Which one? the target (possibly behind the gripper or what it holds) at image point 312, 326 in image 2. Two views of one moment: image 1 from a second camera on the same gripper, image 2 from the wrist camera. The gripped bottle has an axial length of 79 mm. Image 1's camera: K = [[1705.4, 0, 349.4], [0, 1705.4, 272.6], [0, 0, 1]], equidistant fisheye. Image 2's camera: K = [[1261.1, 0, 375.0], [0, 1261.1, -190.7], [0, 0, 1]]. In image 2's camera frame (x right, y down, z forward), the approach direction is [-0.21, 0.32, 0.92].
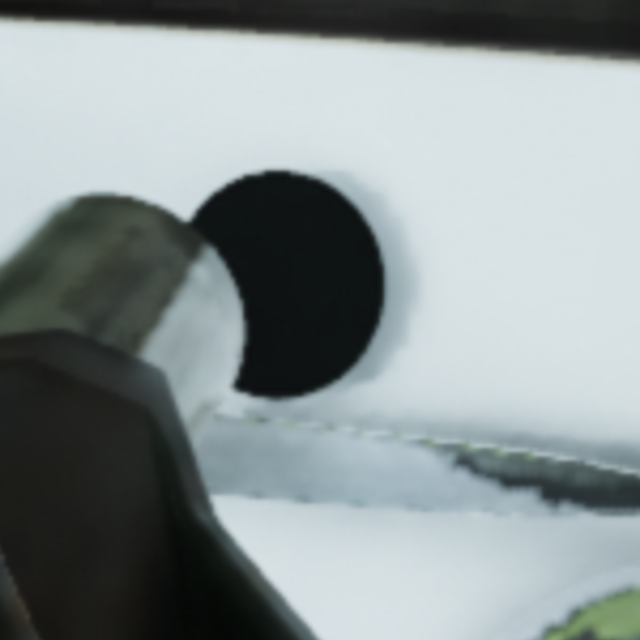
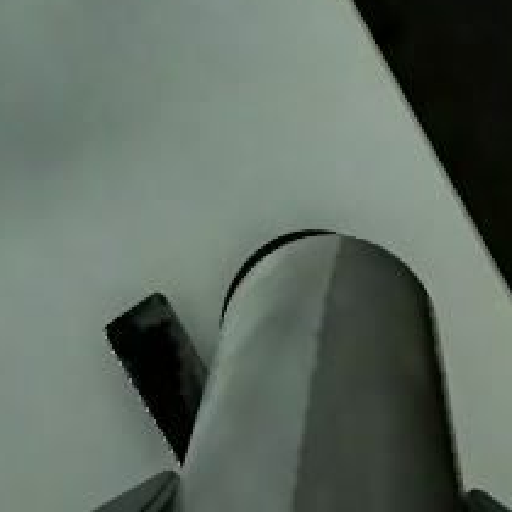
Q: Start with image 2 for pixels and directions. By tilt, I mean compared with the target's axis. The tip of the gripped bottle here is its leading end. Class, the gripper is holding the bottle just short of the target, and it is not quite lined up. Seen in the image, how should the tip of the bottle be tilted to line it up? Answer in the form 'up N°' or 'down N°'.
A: down 18.3°

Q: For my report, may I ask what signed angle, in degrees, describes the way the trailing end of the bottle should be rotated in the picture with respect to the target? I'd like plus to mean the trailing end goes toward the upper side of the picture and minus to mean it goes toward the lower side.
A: +18.3°

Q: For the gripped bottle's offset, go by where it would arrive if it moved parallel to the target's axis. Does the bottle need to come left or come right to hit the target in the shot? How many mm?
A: Right, 4.8 mm

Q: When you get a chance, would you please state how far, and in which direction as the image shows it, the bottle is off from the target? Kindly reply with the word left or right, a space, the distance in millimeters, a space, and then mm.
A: left 4.8 mm

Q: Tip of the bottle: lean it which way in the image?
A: Left

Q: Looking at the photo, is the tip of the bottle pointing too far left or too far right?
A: It's pointing too far right.
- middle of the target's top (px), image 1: (274,285)
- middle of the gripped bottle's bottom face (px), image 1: (114,320)
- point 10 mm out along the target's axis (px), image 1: (246,285)
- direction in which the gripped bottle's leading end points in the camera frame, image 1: [0.18, -0.34, 0.92]
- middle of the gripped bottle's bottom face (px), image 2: (330,345)
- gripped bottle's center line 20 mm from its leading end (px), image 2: (327,409)
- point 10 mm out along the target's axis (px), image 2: (322,330)
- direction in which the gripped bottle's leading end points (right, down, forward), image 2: [-0.01, 0.01, 1.00]
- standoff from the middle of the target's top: 43.7 mm
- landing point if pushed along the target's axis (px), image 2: (286,326)
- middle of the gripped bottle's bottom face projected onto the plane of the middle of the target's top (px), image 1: (255,311)

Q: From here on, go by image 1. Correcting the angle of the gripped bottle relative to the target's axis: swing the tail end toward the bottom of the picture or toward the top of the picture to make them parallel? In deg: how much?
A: 20.2 deg up

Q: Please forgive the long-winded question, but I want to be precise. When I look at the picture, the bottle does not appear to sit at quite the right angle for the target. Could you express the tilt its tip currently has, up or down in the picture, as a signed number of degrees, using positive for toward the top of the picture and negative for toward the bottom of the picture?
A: +20.2°

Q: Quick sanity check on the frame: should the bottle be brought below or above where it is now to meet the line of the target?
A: Above

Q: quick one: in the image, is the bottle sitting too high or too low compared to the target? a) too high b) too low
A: b
